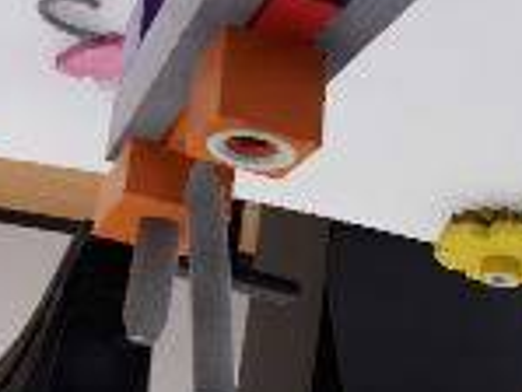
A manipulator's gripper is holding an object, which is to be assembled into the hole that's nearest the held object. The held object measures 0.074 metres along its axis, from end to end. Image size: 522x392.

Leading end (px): (201, 161)
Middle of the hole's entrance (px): (251, 150)
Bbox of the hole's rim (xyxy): [220, 137, 281, 163]
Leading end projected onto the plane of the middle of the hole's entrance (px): (205, 121)
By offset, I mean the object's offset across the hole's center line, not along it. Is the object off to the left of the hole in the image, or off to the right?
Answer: It's off to the left.
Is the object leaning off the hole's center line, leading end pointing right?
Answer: No
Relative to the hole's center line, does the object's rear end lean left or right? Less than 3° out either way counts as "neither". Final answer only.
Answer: Right
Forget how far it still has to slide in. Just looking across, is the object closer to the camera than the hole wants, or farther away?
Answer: closer
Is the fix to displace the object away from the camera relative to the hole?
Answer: Yes
